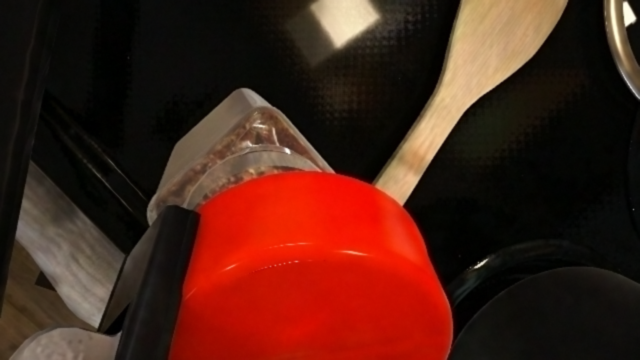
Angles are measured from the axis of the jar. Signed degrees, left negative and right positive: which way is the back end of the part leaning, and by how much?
-9°
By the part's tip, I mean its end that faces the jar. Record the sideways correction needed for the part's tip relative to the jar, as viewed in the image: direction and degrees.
Left, 9°
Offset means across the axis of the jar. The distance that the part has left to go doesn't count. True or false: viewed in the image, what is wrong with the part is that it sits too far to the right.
True
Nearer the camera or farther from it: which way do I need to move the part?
Farther from it.
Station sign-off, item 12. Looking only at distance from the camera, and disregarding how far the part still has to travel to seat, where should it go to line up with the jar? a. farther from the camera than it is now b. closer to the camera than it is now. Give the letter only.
a
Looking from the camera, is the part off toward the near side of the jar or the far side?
Near side
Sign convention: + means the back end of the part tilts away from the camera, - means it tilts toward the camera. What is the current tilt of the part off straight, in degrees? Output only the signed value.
+16
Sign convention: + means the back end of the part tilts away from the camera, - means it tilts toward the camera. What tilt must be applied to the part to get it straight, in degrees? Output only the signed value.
-16
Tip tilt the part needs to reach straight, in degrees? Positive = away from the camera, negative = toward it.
+16°
